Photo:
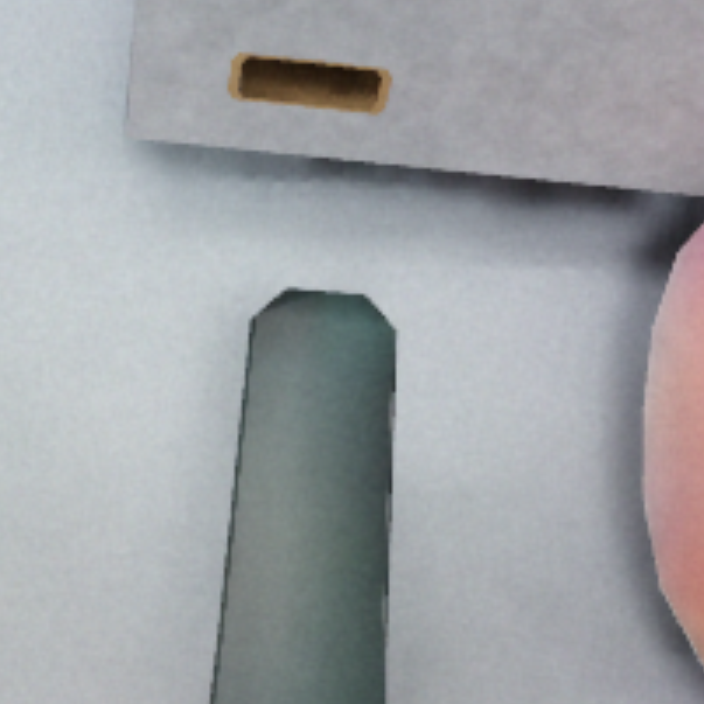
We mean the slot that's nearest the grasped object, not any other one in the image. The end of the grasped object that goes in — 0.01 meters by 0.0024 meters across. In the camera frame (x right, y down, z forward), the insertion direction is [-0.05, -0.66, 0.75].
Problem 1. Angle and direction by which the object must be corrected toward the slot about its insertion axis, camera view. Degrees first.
5.2° clockwise
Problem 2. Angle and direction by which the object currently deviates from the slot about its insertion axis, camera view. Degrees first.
5.2° counterclockwise
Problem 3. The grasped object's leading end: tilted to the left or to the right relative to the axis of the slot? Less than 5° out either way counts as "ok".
Right
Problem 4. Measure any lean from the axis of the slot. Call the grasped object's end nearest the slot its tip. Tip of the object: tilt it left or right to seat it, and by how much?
Left by 6.5°
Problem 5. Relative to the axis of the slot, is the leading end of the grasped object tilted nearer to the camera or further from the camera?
Nearer
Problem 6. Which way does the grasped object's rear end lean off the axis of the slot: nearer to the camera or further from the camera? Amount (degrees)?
11.5° further
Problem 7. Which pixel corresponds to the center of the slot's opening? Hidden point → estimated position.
x=309, y=83
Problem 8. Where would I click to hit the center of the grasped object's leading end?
x=325, y=299
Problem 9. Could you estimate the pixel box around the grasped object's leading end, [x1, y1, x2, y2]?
[265, 286, 386, 312]
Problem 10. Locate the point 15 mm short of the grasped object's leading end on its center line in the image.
x=312, y=489
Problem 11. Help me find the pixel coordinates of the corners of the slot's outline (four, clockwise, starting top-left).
x=243, y=55, x=383, y=70, x=374, y=111, x=237, y=96
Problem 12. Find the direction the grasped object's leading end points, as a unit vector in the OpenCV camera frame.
[0.06, -0.80, 0.59]
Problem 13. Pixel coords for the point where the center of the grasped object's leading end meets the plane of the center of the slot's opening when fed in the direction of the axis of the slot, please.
x=309, y=81
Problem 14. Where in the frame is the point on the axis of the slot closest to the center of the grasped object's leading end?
x=326, y=302
